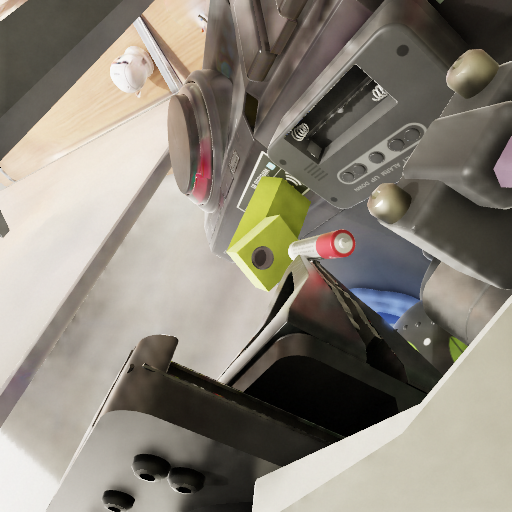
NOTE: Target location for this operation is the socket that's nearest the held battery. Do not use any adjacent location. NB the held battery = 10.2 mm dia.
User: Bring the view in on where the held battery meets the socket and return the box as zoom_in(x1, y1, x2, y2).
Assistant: zoom_in(230, 190, 340, 300)
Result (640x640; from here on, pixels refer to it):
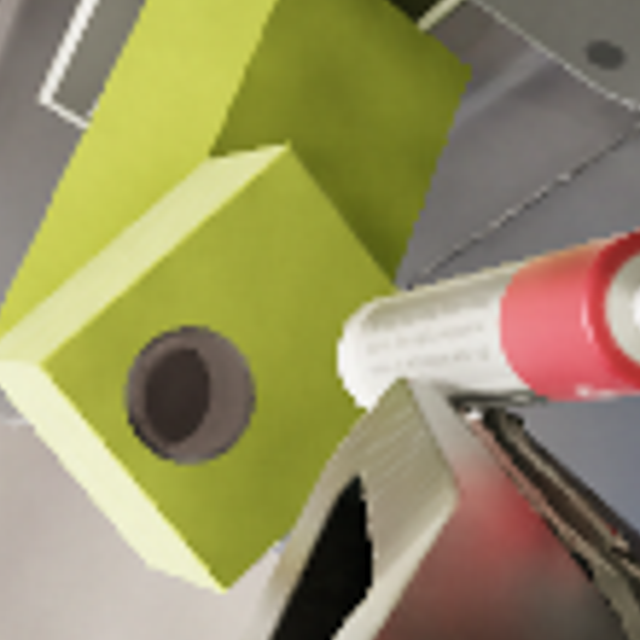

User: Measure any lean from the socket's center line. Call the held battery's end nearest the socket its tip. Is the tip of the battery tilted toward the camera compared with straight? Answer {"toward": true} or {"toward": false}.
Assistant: {"toward": false}

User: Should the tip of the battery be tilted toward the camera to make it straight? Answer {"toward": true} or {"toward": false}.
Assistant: {"toward": true}

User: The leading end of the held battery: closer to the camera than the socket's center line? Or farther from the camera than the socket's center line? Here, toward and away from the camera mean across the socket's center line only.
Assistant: farther
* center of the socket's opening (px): (190, 395)
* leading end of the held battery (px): (394, 358)
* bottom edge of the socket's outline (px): (185, 456)
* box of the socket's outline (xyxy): [132, 334, 247, 456]
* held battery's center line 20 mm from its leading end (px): (498, 339)
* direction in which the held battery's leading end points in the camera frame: [-0.26, 0.06, 0.96]
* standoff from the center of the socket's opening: 27.5 mm
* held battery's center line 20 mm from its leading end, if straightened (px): (511, 364)
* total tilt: 6.1°
